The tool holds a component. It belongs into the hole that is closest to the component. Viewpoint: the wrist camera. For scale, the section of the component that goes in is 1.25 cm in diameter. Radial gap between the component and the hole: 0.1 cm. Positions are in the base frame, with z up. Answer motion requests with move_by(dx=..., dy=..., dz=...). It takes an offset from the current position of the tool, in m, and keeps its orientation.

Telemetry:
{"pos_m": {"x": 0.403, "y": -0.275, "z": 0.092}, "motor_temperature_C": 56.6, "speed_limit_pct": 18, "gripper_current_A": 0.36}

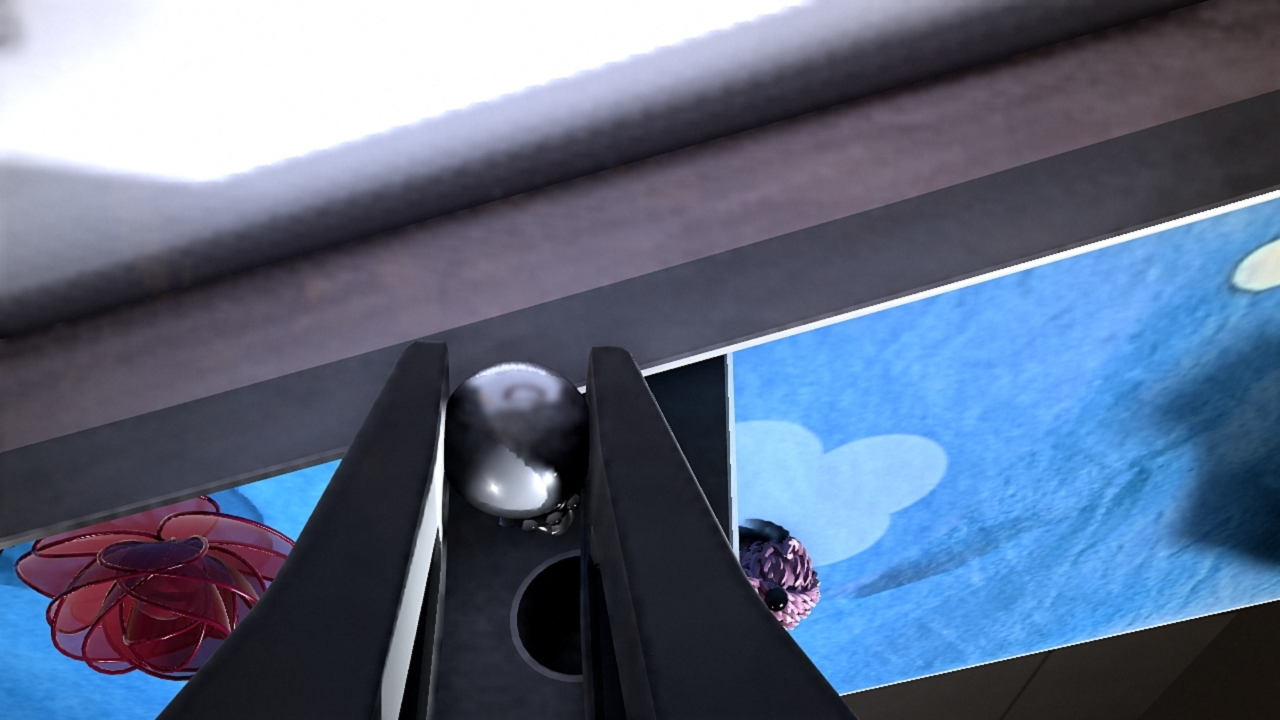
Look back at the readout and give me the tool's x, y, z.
{"x": 0.403, "y": -0.275, "z": 0.092}
